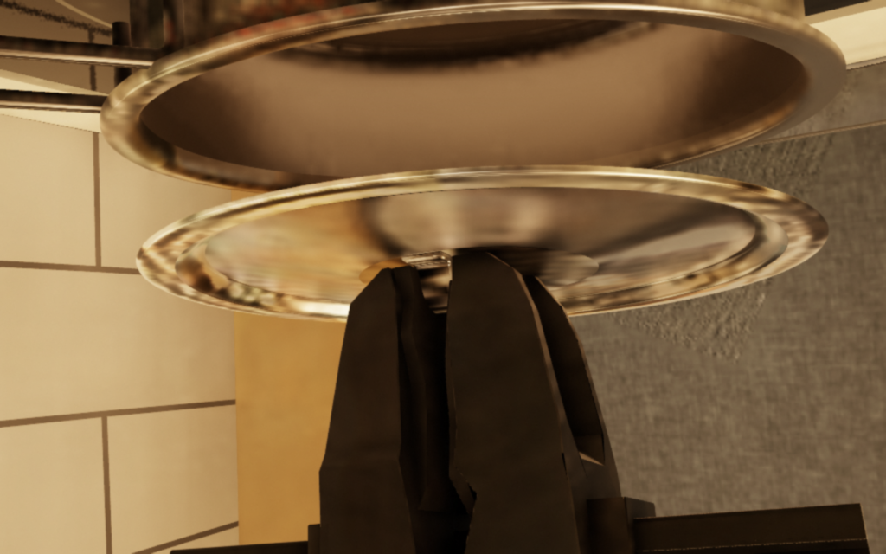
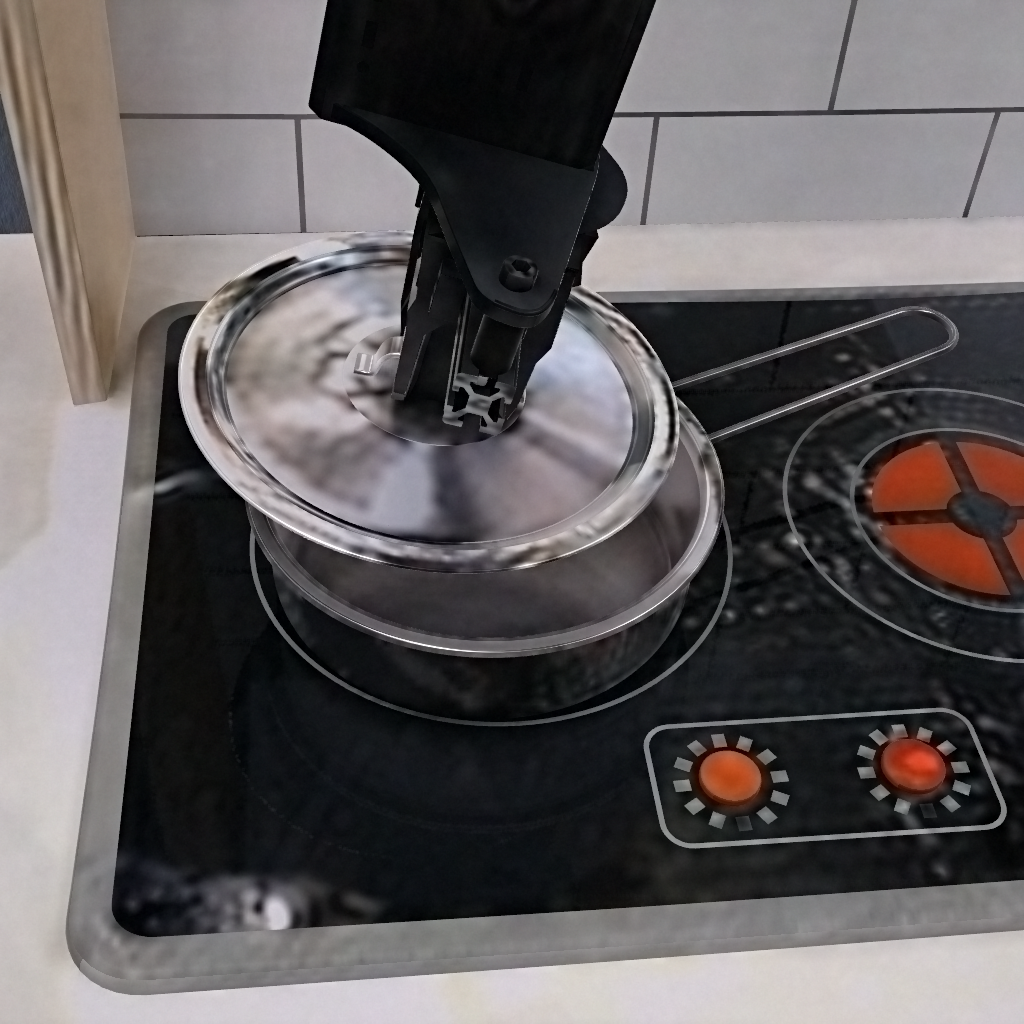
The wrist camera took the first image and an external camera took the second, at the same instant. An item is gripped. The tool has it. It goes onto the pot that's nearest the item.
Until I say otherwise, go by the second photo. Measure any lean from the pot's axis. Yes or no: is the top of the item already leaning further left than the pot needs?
no
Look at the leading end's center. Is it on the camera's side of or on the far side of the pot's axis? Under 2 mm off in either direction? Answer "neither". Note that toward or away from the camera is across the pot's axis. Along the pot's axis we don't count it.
Far side
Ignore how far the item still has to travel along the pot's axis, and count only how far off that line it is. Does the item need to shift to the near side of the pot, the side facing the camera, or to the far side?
near
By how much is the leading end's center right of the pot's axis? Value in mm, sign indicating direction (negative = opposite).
-11.2
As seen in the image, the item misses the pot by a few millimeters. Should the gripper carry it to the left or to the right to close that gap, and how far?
To the right, 11.2 mm
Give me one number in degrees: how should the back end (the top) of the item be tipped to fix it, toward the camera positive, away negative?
-2°
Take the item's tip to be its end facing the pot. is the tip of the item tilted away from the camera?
yes
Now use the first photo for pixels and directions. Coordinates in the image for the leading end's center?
[478, 254]
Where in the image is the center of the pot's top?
[469, 139]
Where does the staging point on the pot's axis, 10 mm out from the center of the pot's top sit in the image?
[474, 208]
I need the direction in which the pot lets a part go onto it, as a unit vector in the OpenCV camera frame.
[-0.06, -0.99, 0.08]
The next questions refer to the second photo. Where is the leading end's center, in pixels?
[432, 393]
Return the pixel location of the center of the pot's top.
[485, 468]
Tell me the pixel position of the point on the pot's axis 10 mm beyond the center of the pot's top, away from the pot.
[487, 432]
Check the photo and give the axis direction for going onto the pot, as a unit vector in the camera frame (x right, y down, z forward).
[-0.04, 0.72, 0.70]
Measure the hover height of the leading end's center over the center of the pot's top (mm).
15.3 mm
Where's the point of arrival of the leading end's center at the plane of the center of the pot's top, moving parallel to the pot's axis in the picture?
[432, 450]
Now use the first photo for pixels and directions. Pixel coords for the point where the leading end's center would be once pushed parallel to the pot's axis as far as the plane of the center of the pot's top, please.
[471, 157]
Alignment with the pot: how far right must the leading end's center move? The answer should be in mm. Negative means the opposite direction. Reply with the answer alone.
-0.1
